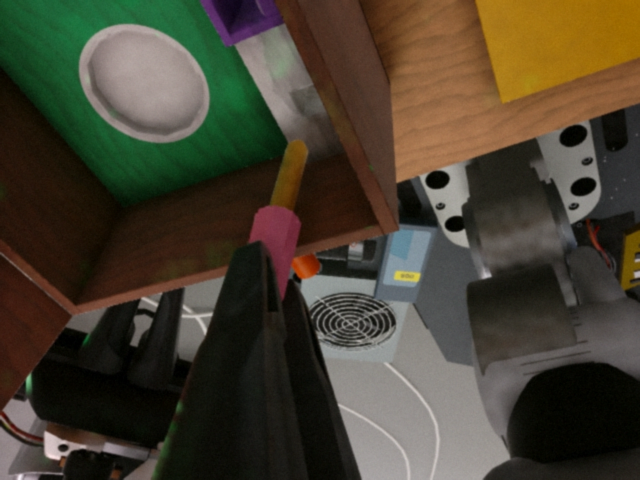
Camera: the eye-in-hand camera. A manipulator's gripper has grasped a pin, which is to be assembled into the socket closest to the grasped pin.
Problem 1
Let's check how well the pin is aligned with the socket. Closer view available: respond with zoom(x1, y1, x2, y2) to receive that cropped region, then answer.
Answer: zoom(210, 60, 420, 270)
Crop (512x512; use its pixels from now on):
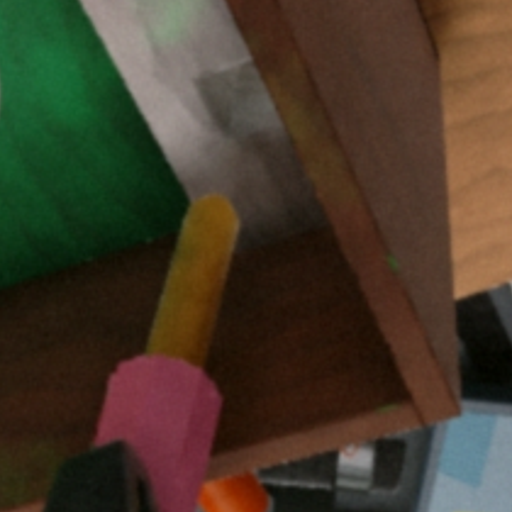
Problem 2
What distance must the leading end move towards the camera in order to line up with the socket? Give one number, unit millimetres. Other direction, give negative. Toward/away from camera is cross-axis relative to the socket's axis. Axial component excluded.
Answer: 9.5
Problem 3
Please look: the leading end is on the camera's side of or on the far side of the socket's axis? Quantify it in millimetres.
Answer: far side, 9.5 mm
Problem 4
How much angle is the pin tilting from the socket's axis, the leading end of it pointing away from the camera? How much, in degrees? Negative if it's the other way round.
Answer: -7
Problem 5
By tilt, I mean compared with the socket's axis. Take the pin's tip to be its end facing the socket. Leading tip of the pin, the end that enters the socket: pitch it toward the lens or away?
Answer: Away
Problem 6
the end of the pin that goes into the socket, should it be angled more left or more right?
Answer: left
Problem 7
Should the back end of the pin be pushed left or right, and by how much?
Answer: Right, 4°
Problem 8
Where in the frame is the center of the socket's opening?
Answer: [243, 98]
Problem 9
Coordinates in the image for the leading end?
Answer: [216, 203]
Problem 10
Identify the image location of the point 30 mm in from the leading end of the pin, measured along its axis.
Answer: [164, 396]
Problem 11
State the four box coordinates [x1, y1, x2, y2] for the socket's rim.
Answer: [195, 55, 290, 138]
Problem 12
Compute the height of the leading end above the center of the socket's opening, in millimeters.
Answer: 7.8 mm
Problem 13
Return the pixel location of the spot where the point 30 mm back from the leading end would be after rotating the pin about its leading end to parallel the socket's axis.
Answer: [189, 374]
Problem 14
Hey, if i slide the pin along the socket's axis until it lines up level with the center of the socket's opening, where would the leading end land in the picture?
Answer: [222, 166]
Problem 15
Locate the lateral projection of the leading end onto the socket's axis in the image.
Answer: [238, 133]
